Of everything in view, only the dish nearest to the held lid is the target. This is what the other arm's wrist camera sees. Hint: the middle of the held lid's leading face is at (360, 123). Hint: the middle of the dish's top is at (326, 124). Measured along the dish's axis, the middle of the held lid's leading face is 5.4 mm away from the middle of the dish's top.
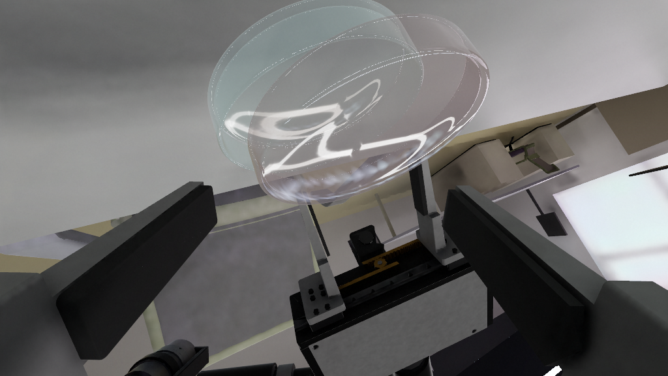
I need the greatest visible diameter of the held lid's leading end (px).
246
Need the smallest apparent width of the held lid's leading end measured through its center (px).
131
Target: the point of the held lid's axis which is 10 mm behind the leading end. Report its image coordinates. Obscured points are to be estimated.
(368, 140)
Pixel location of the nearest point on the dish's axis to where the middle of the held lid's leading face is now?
(330, 133)
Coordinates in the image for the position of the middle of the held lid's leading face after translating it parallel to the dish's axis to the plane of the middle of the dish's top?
(356, 113)
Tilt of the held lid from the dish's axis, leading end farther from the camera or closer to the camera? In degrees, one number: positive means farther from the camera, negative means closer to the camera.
4.3
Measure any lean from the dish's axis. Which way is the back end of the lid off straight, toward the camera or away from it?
Toward the camera, by 4.3°.
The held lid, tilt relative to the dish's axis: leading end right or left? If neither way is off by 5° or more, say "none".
none
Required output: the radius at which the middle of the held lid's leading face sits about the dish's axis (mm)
15.1
